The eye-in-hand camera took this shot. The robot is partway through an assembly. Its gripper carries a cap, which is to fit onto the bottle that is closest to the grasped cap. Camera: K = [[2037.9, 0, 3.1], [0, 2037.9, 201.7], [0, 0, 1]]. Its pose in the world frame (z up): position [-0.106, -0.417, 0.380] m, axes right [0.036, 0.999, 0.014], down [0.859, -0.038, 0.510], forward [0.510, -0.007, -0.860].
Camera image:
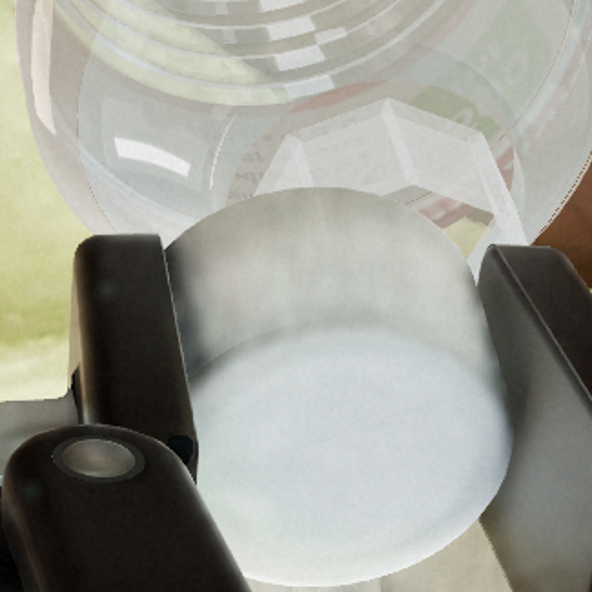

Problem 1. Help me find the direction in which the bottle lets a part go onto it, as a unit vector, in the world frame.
[0.00, 0.00, -1.00]
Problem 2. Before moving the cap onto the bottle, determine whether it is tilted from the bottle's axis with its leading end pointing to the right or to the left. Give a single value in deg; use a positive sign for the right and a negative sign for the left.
+2
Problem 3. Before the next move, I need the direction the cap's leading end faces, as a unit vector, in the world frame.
[-0.08, 0.00, -1.00]
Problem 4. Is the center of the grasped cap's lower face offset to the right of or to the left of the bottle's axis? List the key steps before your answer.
Leading end at x=301, y=328, bottle at x=402, y=293
Gap along the axis ≈ 3.9 mm
Pushed straight on, it lands at x=295, y=303
Its miss has a component of 105.7 px to the left
Scale that way ≈ 11.69 px/mm
Offset = 105.7 / 11.69 = 9.0 mm
Answer: left
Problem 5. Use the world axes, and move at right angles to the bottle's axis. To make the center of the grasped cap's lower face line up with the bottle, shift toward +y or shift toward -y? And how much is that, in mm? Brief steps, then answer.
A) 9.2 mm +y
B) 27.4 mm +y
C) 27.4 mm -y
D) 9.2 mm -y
Move to the right ≈ 9.0 mm, along [-0.28, 0.96, 0.00]
Move further from the camera ≈ 1.9 mm, along [0.96, 0.28, 0.00]
y: 9.0 × 0.96 + 1.9 × 0.28 = 9.2 mm
Answer: A
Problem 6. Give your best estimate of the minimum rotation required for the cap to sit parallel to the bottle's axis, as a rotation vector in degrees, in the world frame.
[0, -5, 0]
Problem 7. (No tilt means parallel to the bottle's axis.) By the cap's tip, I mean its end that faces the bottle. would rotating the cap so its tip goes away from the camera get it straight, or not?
yes
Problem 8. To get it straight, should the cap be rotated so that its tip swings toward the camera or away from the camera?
Away from the camera
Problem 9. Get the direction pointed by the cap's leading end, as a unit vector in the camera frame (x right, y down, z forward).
[-0.01, -0.58, 0.81]
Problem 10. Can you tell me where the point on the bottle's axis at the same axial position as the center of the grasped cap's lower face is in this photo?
x=410, y=318
